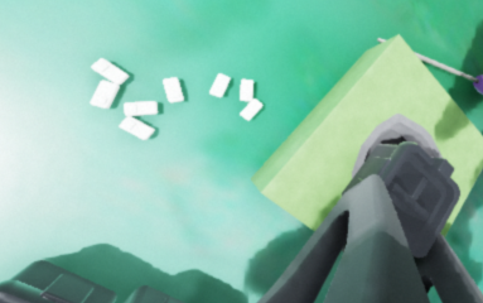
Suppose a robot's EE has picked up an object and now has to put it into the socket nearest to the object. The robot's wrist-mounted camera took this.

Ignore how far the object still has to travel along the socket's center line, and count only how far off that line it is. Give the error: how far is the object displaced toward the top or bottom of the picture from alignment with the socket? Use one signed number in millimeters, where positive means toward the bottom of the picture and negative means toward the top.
+9.9 mm
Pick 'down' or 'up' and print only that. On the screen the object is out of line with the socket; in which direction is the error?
down
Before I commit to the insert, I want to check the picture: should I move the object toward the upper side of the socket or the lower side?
Move it toward the upper side in the picture.
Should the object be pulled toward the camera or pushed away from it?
pushed
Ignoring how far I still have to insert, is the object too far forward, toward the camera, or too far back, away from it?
It's too far forward.
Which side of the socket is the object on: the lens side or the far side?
the lens side
